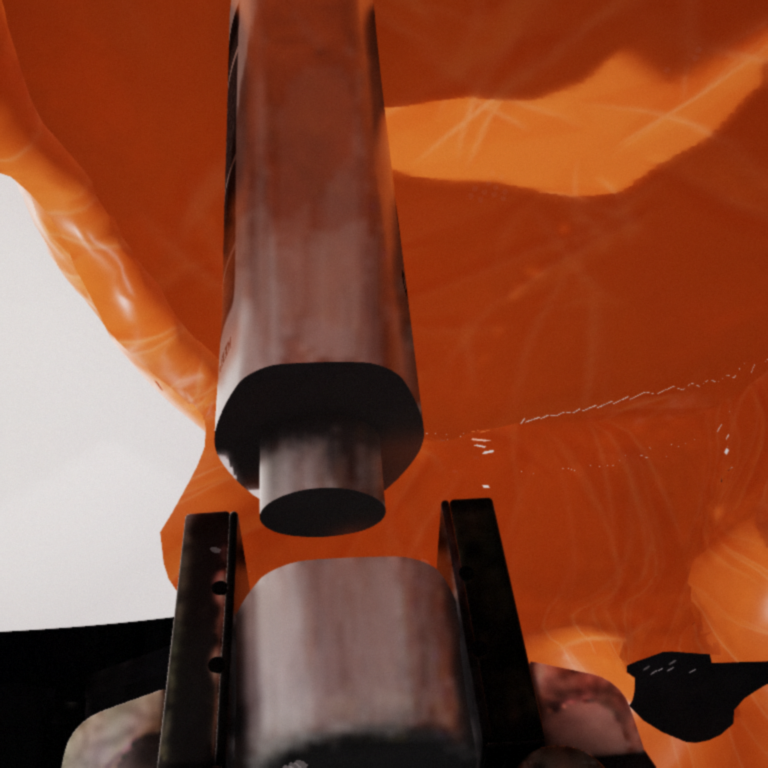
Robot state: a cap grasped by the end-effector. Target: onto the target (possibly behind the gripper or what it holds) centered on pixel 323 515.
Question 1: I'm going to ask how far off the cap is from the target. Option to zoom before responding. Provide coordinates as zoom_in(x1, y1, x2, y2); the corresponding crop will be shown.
zoom_in(110, 318, 560, 768)
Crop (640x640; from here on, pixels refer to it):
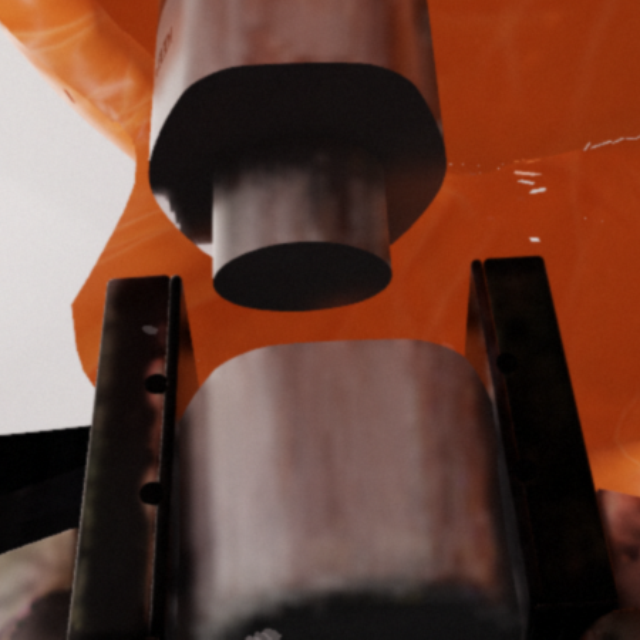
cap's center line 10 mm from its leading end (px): (341, 553)
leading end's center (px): (335, 449)
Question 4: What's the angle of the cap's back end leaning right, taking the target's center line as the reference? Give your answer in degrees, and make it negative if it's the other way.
1
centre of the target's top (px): (303, 281)
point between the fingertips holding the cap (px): (328, 323)
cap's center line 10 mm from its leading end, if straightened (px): (340, 556)
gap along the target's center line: 16.5 mm
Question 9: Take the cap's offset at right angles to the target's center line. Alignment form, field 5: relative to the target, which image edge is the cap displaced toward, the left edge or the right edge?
Right edge
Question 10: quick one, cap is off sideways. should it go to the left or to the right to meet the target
to the left
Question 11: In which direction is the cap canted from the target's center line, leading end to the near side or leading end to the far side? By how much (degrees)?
far side, 7 deg
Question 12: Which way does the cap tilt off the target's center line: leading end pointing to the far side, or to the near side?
far side
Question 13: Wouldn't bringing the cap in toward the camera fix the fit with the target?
Yes
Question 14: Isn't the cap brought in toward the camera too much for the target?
No
